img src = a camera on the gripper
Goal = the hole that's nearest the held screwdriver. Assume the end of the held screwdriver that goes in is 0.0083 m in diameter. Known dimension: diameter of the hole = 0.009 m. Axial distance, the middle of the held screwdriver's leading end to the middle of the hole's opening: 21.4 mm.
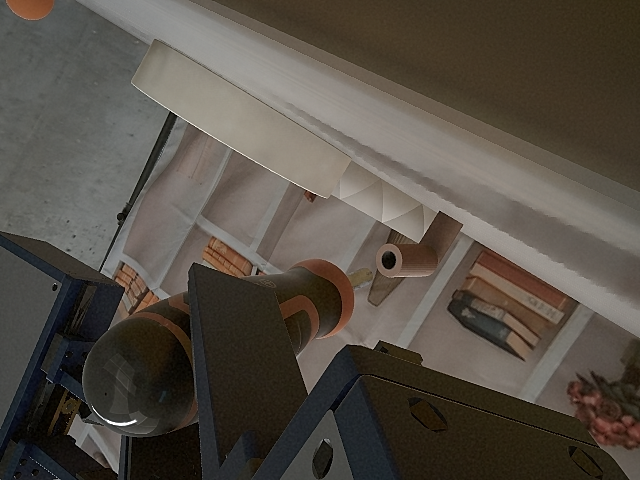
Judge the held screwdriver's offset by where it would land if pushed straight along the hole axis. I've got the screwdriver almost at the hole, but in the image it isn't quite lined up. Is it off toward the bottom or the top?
bottom
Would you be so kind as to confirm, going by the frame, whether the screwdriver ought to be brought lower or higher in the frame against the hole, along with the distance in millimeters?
Higher, 7.7 mm
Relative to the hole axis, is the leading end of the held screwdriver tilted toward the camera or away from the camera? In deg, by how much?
away, 17.6 degrees
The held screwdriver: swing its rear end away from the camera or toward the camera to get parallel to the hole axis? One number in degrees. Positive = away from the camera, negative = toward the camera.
17.6
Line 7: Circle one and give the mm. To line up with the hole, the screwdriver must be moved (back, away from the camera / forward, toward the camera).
Back, away from the camera, 2.3 mm
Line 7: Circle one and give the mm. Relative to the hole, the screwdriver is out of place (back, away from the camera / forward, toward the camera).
Forward, toward the camera, 2.3 mm
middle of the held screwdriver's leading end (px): (365, 276)
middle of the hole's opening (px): (388, 260)
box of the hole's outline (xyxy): [381, 251, 395, 269]
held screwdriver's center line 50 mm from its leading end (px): (318, 296)
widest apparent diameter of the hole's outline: 18 px
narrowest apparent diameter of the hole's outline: 14 px
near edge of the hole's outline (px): (395, 260)
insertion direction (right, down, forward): [0.70, 0.02, 0.72]
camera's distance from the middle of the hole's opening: 33.6 cm
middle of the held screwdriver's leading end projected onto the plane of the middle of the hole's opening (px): (392, 275)
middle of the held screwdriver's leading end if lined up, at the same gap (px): (361, 260)
